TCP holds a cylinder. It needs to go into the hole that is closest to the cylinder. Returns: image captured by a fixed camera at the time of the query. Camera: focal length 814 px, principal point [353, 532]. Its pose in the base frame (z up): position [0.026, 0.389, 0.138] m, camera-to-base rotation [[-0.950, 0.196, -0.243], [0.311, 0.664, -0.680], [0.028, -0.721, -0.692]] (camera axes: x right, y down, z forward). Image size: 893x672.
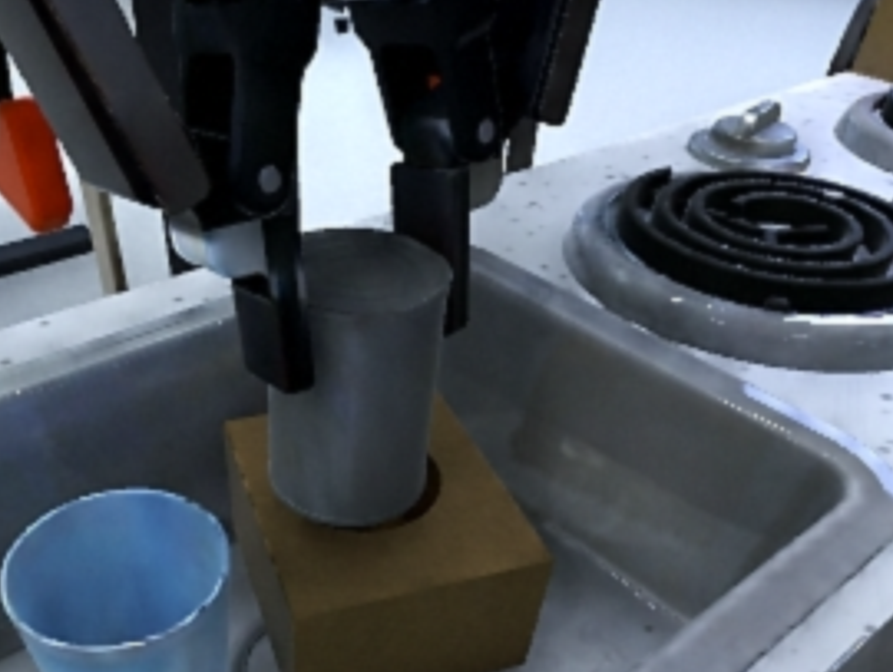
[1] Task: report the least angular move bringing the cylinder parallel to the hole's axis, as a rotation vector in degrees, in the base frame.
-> [0, 1, 0]

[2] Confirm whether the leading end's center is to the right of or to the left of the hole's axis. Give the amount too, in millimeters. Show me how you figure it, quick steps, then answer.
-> Leading end at [347, 473], hole at [361, 476]
Gap along the axis ≈ 5.8 mm
Pushed straight in, it lands at [346, 489]
Its miss has a component of 14.4 px left
Scale that way ≈ 3.52 px/mm
Offset = 14.4 / 3.52 = 4.1 mm
Final answer: Left, 4.1 mm

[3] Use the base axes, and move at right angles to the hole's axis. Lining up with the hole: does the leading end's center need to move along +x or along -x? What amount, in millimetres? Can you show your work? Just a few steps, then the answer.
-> Move right ≈ 4.1 mm, along [-0.94, 0.33, 0.00]
Move to the far side ≈ 5.8 mm, along [-0.33, -0.94, 0.00]
x: 4.1 × -0.94 + 5.8 × -0.33 = -5.8 mm
Final answer: -x, 5.8 mm

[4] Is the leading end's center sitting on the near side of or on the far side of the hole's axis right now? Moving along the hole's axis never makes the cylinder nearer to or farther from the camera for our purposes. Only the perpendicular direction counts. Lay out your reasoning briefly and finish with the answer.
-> Leading end at [347, 473], hole at [361, 476]
Gap along the axis ≈ 5.8 mm
Pushed straight in, it lands at [346, 489]
Its miss has a component of 13.1 px to the near side
Scale that way ≈ 2.28 px/mm
Offset = 13.1 / 2.28 = 5.7 mm
Final answer: Near side

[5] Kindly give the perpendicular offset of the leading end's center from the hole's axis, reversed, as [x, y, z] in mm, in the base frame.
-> [-5.8, -4.0, 0.0]

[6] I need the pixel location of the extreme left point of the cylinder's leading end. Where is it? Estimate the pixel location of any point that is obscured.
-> [269, 469]

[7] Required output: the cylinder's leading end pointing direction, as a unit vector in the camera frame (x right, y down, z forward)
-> [-0.04, 0.72, 0.69]

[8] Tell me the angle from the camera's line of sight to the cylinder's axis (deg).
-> 50°

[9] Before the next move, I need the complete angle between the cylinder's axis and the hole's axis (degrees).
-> 1°
